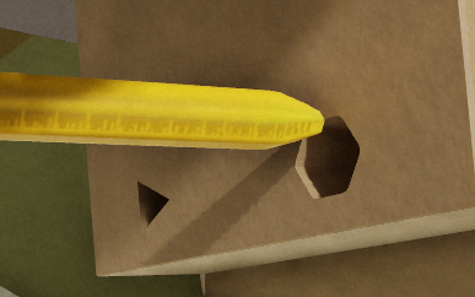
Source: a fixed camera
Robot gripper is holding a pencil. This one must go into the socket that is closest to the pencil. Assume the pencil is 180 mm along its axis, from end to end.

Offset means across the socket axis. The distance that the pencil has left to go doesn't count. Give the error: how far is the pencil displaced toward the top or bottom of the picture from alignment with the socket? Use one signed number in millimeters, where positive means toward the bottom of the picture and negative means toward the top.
-4 mm
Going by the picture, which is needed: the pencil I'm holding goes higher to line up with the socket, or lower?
lower
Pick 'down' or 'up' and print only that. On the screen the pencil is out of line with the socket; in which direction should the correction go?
down
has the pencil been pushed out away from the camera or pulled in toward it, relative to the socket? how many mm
pushed out away from the camera, 1 mm
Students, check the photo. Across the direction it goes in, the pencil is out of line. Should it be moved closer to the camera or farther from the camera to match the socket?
Closer
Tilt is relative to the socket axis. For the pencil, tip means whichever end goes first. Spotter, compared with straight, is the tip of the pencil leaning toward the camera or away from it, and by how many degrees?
Toward the camera, 6°
